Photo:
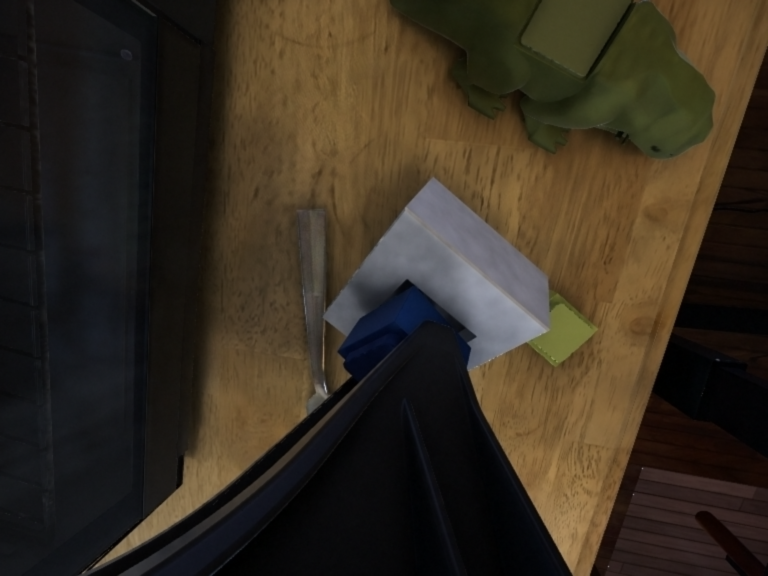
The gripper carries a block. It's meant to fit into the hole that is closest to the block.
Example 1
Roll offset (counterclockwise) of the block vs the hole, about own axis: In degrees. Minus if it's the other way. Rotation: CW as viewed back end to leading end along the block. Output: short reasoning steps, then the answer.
Across its leading end, its midline runs from (384, 303) to (438, 359)
Matched to the hole, that would run from (380, 306) to (443, 357)
So it's rolled about 10° clockwise
Final answer: -10
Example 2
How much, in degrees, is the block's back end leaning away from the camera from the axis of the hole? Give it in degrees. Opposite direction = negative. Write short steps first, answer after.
Leading end at (412, 332)
10 mm back along its center line: (403, 350)
If it were straight, that would be at (403, 350)
The difference has a component of 0.0 px closer to the camera
At about 1.77 px/mm, that's 0.0 / 1.77 = 0.0 mm
Its back end leans asin(0.0 / 10) = 0° that way
Final answer: 0
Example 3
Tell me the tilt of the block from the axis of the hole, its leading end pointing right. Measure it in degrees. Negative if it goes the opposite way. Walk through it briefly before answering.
Leading end at (412, 332)
10 mm back along its center line: (403, 350)
If it were straight, that would be at (403, 350)
The difference has a component of 0.3 px right
At about 2.8 px/mm, that's 0.3 / 2.8 = 0.1 mm
Its back end leans asin(0.1 / 10) = 1° that way, so its leading end points left
Final answer: -1
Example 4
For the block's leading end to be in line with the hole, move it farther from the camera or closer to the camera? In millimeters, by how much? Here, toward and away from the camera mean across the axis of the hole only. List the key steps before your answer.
Leading end at (412, 332), hole at (415, 328)
Gap along the axis ≈ 2.3 mm
Pushed straight in, it lands at (414, 328)
Its miss has a component of 0.3 px farther from the camera
Scale that way ≈ 1.77 px/mm
Offset = 0.3 / 1.77 = 0.2 mm
Final answer: 0.2 mm closer
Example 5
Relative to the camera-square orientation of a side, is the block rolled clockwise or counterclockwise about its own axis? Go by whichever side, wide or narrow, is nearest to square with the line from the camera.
Clockwise
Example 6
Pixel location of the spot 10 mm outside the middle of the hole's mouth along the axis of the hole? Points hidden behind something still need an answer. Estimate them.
(407, 346)
